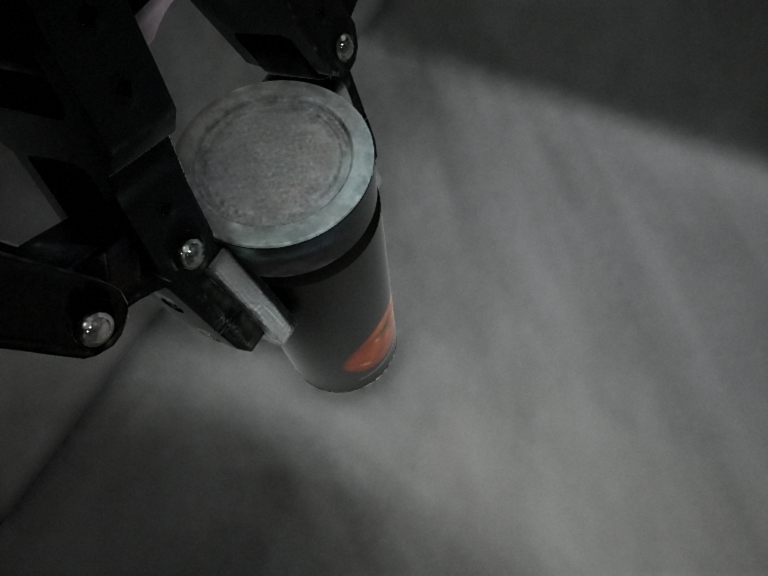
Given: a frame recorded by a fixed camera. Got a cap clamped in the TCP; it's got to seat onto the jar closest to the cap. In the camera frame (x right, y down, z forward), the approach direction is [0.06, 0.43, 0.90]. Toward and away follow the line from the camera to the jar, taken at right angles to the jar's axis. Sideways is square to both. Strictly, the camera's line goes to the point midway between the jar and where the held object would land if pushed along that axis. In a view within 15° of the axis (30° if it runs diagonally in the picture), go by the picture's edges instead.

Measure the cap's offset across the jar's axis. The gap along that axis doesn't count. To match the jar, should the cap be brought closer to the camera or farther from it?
Farther

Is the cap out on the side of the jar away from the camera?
No

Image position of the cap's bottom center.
(284, 193)

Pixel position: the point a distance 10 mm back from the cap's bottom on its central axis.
(274, 165)

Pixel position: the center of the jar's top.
(294, 209)

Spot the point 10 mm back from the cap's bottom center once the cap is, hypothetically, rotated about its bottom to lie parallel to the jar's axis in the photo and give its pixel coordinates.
(273, 164)

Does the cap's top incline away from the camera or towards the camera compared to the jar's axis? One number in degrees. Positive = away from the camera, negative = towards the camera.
-1

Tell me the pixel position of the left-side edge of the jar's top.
(210, 238)

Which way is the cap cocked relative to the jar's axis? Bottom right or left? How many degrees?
1 degree left

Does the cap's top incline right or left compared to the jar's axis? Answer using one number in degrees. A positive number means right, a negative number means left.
1

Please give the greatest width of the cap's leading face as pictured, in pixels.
187

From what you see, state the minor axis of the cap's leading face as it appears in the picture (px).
153

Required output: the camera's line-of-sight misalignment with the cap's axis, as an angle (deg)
36

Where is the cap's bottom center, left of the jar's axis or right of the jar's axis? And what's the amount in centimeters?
0.09 cm left

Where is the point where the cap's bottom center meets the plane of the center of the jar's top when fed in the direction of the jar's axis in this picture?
(292, 215)
